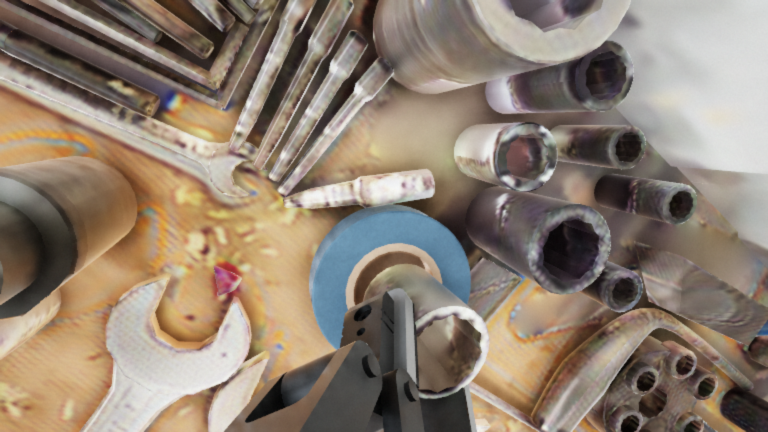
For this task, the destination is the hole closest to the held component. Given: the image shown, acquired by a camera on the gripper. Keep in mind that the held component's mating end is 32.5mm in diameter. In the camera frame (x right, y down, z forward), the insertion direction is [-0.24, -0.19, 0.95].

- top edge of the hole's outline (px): (395, 250)
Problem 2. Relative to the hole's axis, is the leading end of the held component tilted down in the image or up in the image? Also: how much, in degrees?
up, 4.8°
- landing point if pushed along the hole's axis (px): (397, 297)
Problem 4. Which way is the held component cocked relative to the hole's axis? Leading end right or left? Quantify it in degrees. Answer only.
left, 5.4°
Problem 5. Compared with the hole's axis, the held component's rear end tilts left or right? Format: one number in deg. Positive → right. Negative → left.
5.4
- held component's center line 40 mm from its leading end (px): (444, 354)
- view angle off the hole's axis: 25.8°
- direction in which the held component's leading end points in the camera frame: [-0.33, -0.27, 0.91]
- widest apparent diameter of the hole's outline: 85 px
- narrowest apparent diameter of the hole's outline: 77 px
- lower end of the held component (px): (400, 300)
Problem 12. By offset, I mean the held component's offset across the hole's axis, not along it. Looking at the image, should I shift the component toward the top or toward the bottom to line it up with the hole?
Shift it toward the top of the image.
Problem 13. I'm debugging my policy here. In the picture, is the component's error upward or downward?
Downward
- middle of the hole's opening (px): (395, 291)
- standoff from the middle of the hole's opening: 4.0 mm
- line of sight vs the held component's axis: 34.1°
